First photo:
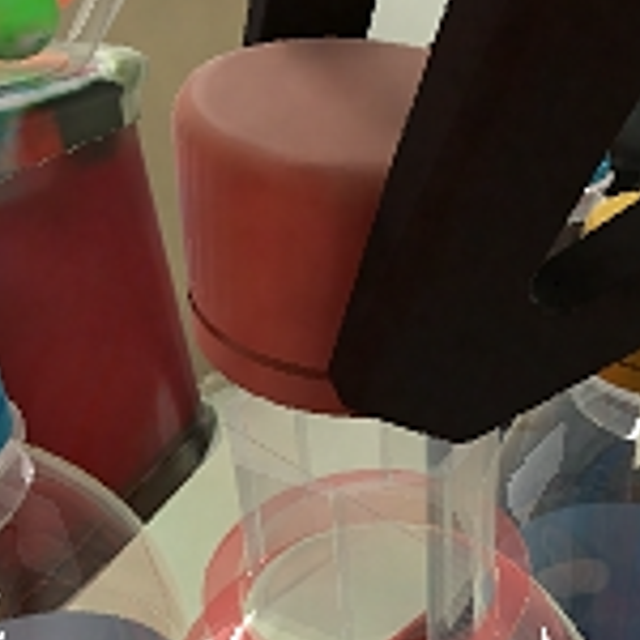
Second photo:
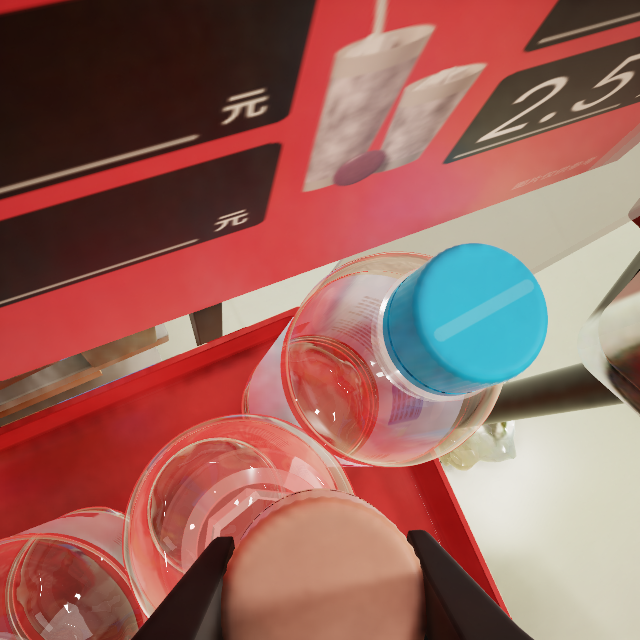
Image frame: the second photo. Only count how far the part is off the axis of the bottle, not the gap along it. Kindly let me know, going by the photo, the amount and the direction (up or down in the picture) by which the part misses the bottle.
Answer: Down, 3 mm
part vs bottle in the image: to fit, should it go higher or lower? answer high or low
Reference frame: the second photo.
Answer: high
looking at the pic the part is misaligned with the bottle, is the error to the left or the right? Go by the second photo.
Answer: to the right
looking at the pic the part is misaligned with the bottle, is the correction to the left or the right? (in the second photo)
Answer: to the left
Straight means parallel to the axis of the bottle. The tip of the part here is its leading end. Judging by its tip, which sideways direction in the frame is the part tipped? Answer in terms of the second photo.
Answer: Right
